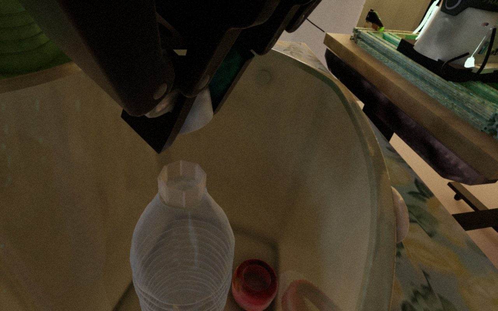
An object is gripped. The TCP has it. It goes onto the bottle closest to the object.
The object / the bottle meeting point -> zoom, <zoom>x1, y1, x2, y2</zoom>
<zoom>80, 80, 230, 230</zoom>
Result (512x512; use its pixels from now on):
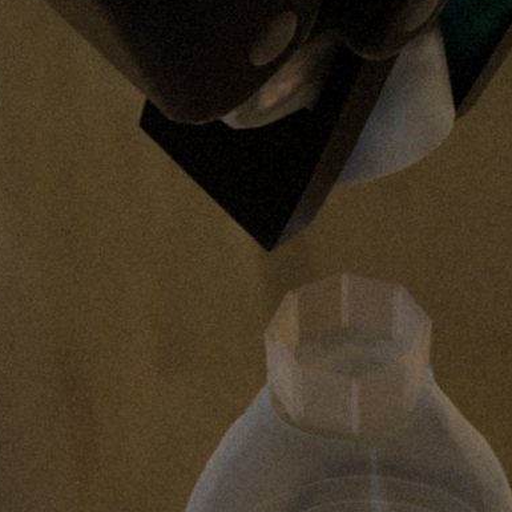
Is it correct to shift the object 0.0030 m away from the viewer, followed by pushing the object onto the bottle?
No. That move goes the wrong way. Swing the object's rear end 11° to the right and 6° toward the viewer, pivoting on its leading end. Shift the object 0.0030 m toward the viewer. Then guide it straight on.
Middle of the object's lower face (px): x=343, y=135
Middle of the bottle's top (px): x=350, y=325
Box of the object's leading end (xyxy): [227, 86, 456, 193]
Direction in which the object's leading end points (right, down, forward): [0.06, 0.82, 0.57]
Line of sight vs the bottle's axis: 46°
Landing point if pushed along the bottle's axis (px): x=344, y=311
